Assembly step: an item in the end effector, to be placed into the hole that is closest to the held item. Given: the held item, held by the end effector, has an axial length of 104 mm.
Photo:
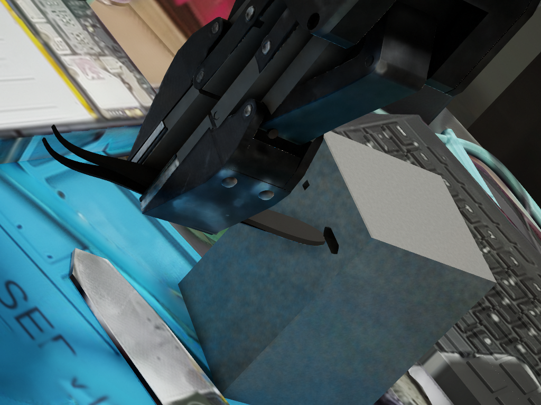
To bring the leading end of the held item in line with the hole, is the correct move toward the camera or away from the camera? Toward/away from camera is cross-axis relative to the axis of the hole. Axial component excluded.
away
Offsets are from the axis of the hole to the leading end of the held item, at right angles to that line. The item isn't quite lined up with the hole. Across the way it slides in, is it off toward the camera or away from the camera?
toward
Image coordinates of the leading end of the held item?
(321, 239)
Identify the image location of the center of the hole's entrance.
(331, 240)
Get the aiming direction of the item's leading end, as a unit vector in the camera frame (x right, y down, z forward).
[0.78, 0.27, 0.57]
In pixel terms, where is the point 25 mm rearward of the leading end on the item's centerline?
(262, 219)
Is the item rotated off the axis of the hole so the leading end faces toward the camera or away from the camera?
toward
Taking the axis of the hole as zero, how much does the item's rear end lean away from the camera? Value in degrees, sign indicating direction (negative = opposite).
+4
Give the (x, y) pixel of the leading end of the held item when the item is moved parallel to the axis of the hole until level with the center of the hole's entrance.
(347, 248)
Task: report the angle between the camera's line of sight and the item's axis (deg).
53
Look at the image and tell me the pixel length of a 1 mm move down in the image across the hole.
3.0
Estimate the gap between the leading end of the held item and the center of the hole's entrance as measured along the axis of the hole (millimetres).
11.9
